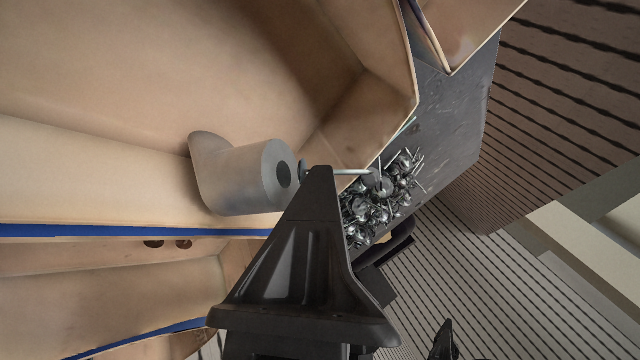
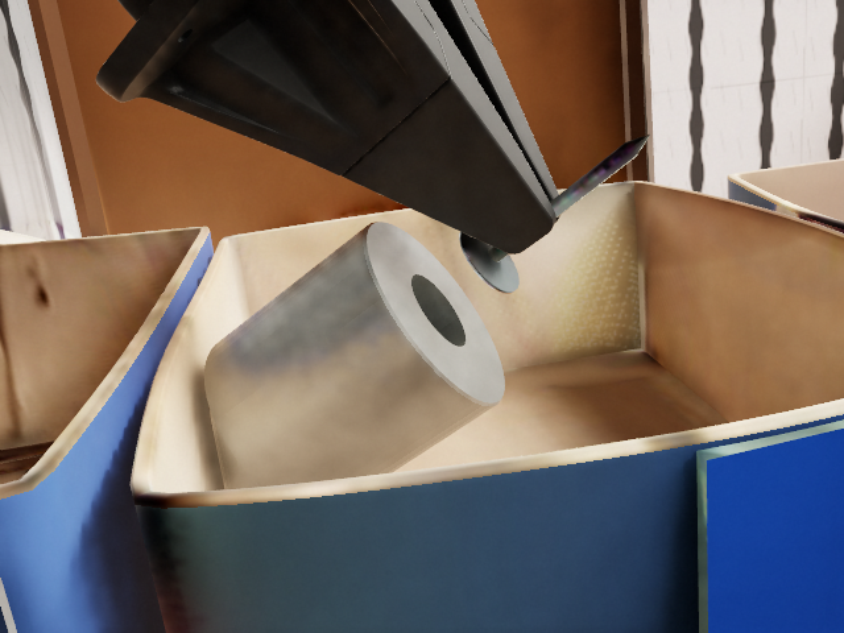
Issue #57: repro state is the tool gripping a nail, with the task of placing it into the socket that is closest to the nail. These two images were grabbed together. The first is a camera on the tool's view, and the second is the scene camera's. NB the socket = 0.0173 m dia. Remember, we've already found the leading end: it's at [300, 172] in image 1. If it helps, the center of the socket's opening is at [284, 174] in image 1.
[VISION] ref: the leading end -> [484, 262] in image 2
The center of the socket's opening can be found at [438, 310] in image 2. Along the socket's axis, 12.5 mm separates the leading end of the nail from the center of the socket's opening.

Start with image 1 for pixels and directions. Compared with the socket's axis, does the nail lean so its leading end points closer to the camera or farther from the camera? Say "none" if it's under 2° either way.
Closer
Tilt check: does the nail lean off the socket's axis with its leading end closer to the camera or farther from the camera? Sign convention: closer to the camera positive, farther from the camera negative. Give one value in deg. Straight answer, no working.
8
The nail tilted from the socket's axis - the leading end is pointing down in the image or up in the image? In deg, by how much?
9° up
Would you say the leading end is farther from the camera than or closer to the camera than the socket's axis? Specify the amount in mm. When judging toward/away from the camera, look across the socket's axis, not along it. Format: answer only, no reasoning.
3.6 mm closer
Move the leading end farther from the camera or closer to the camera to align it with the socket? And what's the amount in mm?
3.6 mm farther
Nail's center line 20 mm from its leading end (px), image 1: [335, 172]
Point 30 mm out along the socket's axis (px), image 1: [331, 166]
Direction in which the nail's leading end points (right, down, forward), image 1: [-0.98, -0.01, 0.20]
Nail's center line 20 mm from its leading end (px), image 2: [560, 202]
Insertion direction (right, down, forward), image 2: [-0.77, 0.55, 0.33]
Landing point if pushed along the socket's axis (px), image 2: [435, 298]
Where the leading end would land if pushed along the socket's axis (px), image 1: [281, 175]
